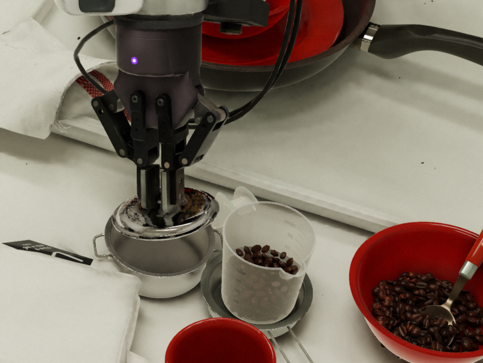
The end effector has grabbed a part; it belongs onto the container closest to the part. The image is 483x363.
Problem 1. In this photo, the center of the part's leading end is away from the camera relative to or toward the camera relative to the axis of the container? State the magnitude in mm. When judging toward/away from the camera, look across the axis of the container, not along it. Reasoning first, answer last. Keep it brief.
Lower end at [165, 213], container at [160, 236]
Gap along the axis ≈ 20.8 mm
Pushed straight on, it lands at [163, 230]
Its miss has a component of 6.8 px away from the camera
Scale that way ≈ 0.78 px/mm
Offset = 6.8 / 0.78 = 8.7 mm
Final answer: 8.7 mm away

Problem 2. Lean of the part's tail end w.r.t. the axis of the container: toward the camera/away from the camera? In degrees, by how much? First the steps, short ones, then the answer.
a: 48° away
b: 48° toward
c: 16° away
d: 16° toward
If it were straight, the part would be seen about 46° from end-on
It's seen about 62° from end-on
Its tail end leans 62 - 46 = 16° away from the camera, so its lower end points toward the camera
Final answer: c

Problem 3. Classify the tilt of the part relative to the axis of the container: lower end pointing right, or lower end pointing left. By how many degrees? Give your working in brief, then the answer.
Lower end at [165, 213]
10 mm back along its center line: [164, 204]
If it were straight, that would be at [166, 205]
The difference has a component of 2.5 px left
At about 1.12 px/mm, that's 2.5 / 1.12 = 2.2 mm
Its tail end leans asin(2.2 / 10) = 13° that way, so its lower end points right
Final answer: 13° right

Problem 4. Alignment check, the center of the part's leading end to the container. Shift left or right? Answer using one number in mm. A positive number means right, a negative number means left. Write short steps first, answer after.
Lower end at [165, 213], container at [160, 236]
Gap along the axis ≈ 20.8 mm
Pushed straight on, it lands at [163, 230]
Its miss has a component of 3.0 px right
Scale that way ≈ 1.11 px/mm
Offset = 3.0 / 1.11 = 2.7 mm
Final answer: -2.7

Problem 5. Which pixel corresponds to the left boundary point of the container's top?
[104, 229]

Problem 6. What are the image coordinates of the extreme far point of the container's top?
[164, 198]

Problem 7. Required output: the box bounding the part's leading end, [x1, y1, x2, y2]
[112, 188, 219, 240]

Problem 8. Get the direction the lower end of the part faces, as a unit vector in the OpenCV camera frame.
[0.10, 0.88, 0.46]
